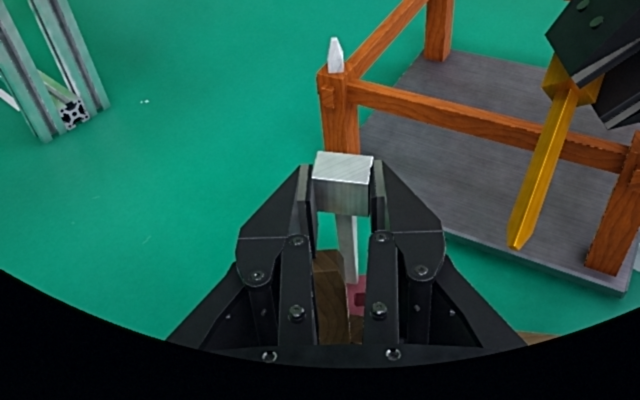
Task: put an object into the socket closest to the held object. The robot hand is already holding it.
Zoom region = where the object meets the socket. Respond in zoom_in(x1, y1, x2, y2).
zoom_in(300, 220, 400, 320)
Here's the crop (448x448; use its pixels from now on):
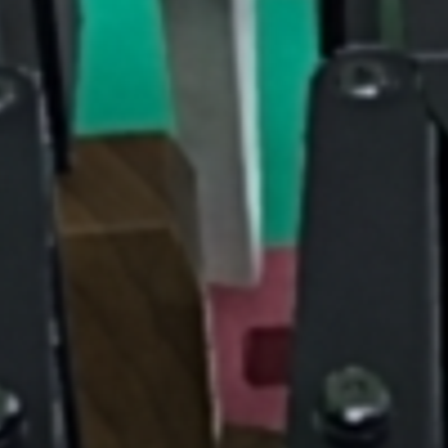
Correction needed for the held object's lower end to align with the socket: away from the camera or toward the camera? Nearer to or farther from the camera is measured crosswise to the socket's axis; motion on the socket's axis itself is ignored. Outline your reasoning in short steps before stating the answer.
Leading end at (226, 274), socket at (289, 355)
Gap along the axis ≈ 7.9 mm
Pushed straight in, it lands at (230, 318)
Its miss has a component of 39.3 px away from the camera
Scale that way ≈ 7.85 px/mm
Offset = 39.3 / 7.85 = 5.0 mm
So: toward
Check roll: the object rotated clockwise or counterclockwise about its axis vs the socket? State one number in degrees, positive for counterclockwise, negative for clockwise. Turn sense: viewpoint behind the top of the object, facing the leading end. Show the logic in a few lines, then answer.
Across its leading end, its midline runs from (193, 269) to (259, 279)
Matched to the socket, that would run from (193, 276) to (260, 272)
So it's rolled about 12° clockwise
So: -12
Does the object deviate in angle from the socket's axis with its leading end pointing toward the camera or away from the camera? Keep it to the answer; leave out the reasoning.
away
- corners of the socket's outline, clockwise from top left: (240, 327), (333, 321), (339, 383), (244, 388)
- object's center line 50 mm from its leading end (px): (207, 15)
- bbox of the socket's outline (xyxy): [240, 321, 339, 388]
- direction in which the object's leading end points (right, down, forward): [0.08, 0.57, 0.81]
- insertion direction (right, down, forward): [0.08, 0.70, 0.71]
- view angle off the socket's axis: 35°
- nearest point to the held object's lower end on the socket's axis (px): (286, 310)
